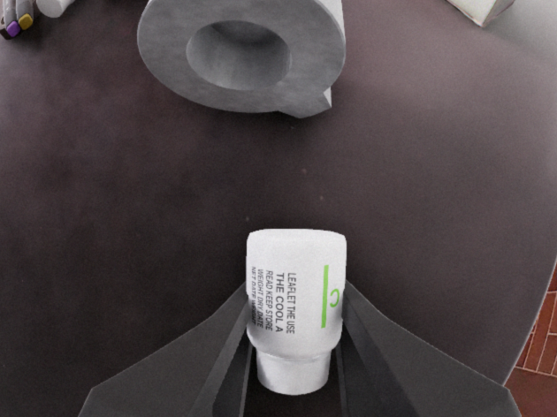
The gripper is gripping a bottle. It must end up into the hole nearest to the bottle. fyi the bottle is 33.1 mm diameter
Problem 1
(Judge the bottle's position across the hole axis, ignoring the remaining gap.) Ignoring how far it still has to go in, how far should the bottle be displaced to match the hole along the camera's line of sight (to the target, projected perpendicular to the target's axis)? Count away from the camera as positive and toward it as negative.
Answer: -14 mm
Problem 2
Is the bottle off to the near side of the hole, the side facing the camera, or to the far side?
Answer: far
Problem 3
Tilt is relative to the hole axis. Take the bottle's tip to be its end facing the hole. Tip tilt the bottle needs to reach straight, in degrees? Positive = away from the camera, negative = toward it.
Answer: +14.3°
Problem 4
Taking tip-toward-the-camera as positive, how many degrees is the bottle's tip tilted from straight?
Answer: 14.3 degrees
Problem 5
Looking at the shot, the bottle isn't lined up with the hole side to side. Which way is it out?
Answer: Right
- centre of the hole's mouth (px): x=238, y=59
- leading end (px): x=297, y=232
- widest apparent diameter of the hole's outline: 106 px
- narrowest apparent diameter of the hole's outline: 69 px
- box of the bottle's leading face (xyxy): [249, 228, 345, 238]
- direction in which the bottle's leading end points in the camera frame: [0.03, -0.99, 0.10]
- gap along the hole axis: 58 mm
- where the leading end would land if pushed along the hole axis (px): x=301, y=87
